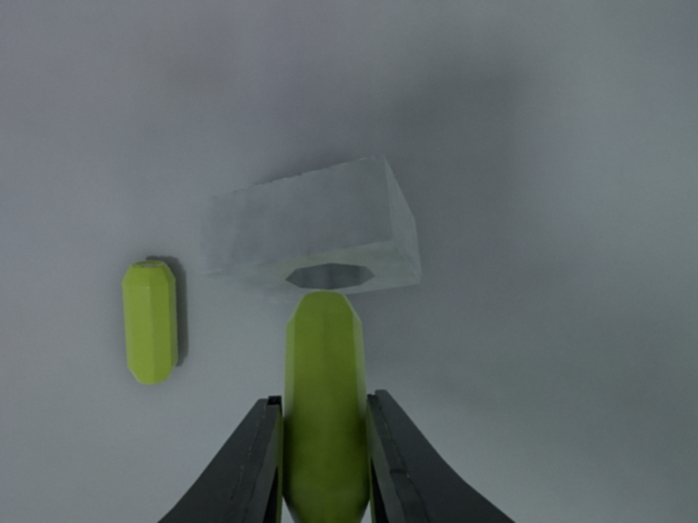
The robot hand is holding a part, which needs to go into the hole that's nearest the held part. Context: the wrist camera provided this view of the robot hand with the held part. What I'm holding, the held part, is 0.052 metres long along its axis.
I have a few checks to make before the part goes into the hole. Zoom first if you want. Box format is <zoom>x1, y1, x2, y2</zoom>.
<zoom>60, 70, 480, 490</zoom>
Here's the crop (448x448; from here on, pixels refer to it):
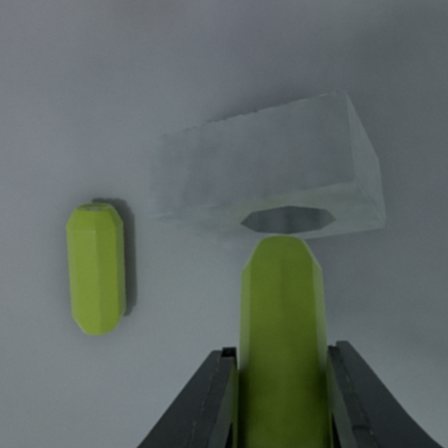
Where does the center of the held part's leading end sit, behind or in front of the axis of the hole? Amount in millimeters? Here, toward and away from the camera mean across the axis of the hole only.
1.7 mm behind
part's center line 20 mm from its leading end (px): [283, 323]
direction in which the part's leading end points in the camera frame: [-0.05, -0.87, 0.49]
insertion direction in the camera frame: [-0.06, -0.94, 0.33]
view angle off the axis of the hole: 73 deg
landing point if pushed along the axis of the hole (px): [280, 223]
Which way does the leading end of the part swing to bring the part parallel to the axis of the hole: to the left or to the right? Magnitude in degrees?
1 deg left
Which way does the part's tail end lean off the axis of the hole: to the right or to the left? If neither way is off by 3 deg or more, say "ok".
ok
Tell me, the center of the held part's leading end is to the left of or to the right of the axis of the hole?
left
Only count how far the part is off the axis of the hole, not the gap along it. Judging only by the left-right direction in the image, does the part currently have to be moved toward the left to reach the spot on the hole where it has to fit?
No
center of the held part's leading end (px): [281, 245]
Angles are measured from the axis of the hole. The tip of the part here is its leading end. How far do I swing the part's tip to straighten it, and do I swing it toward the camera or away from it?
10°, toward the camera
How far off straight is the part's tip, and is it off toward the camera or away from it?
10°, away from the camera
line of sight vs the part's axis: 66 deg
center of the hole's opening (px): [288, 221]
